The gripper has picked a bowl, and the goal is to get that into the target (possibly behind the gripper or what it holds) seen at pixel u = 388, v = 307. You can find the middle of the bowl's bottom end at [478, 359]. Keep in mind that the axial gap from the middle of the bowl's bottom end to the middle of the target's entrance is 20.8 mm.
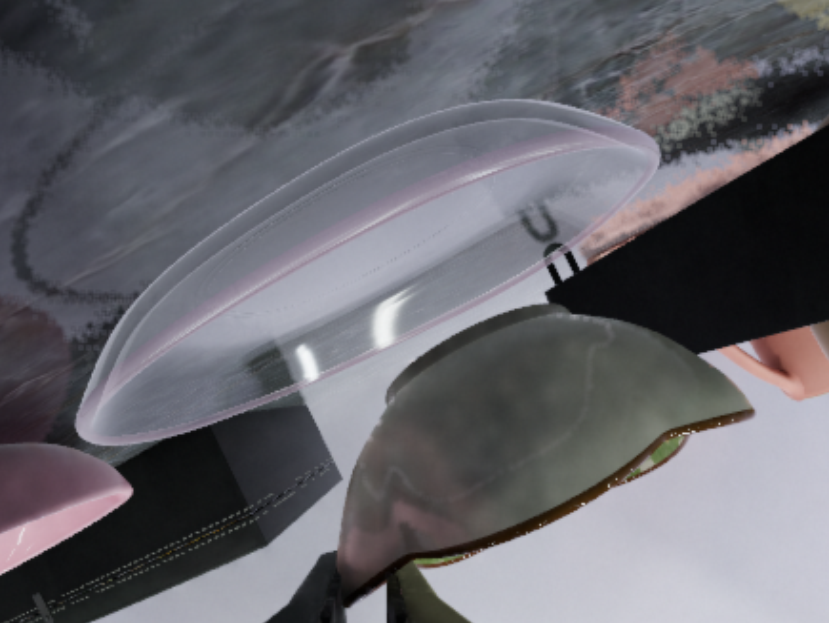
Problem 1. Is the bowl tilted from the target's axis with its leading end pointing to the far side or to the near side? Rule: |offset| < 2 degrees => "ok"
Far side

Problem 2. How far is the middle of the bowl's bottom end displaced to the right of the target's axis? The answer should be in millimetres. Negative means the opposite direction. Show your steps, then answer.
Leading end at [478, 359], target at [388, 307]
Gap along the axis ≈ 20.8 mm
Pushed straight in, it lands at [440, 283]
Its miss has a component of 57.5 px right
Scale that way ≈ 4.08 px/mm
Offset = 57.5 / 4.08 = 14.1 mm
=> 14.1

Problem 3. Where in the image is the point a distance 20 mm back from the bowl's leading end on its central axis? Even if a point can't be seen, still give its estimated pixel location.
[515, 432]

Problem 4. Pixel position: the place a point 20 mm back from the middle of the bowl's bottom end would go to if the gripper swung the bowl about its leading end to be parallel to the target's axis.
[514, 433]
